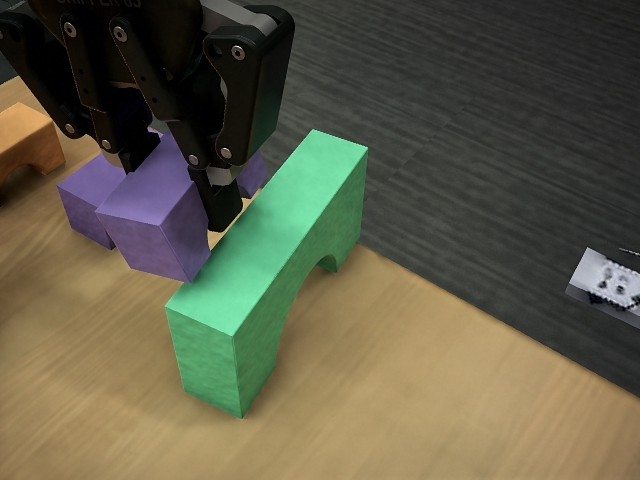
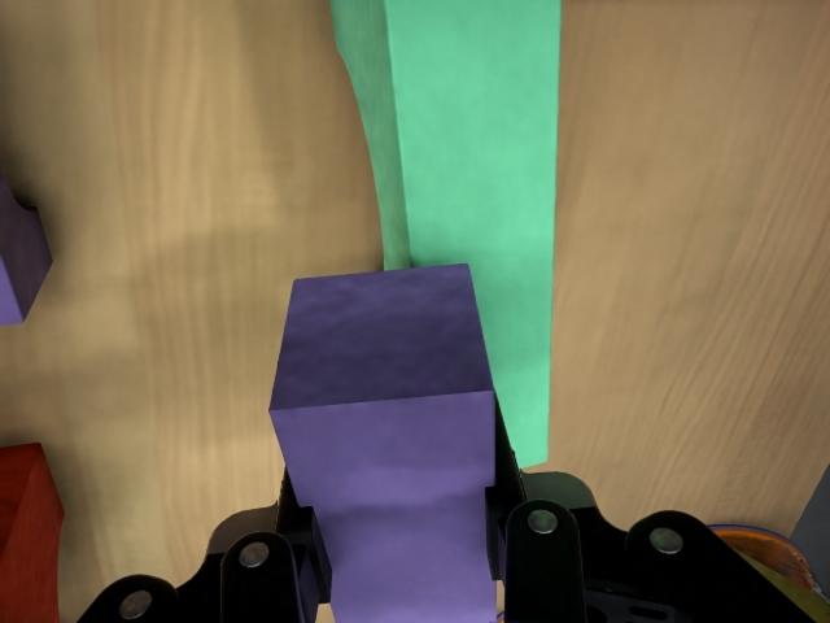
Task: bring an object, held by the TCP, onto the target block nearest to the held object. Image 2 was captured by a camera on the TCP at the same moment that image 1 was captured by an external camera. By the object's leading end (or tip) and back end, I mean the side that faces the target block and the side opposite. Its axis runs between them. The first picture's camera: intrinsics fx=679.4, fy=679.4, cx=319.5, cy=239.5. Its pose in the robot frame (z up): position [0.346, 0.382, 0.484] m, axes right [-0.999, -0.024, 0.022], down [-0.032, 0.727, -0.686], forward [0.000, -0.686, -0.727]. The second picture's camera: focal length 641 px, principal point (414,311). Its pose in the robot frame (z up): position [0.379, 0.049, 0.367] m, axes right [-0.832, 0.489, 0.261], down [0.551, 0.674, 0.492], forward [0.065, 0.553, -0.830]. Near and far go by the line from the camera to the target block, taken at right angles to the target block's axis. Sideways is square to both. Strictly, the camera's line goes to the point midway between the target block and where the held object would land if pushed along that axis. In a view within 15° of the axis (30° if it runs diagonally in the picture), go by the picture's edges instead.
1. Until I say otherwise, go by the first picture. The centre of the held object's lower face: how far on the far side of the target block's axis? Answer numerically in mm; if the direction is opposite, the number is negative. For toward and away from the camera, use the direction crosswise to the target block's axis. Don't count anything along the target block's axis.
-7.4
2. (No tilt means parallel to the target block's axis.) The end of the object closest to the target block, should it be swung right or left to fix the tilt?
It should be swung left.
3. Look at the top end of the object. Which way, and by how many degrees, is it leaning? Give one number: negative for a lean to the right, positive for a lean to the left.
+13.9°
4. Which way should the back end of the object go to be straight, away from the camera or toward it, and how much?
Toward the camera, 3.0 degrees.
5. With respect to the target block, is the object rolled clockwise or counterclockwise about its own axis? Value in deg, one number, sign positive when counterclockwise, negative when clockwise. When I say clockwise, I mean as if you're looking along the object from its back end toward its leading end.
0.6
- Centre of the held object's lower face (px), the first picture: (202,219)
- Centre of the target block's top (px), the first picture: (278,217)
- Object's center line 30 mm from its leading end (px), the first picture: (179,173)
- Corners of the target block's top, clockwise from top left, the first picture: (311,128), (369,147), (232,337), (162,305)
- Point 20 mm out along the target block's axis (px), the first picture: (277,188)
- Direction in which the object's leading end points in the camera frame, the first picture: [0.22, 0.68, 0.70]
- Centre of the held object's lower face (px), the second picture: (398,398)
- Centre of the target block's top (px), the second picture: (485,257)
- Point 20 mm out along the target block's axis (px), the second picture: (518,296)
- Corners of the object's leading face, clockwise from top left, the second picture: (292,279), (469,262), (477,487), (345,499)
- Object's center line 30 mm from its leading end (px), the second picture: (401,502)
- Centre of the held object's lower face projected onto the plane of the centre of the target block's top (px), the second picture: (388,374)
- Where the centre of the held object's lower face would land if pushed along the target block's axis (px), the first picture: (204,234)
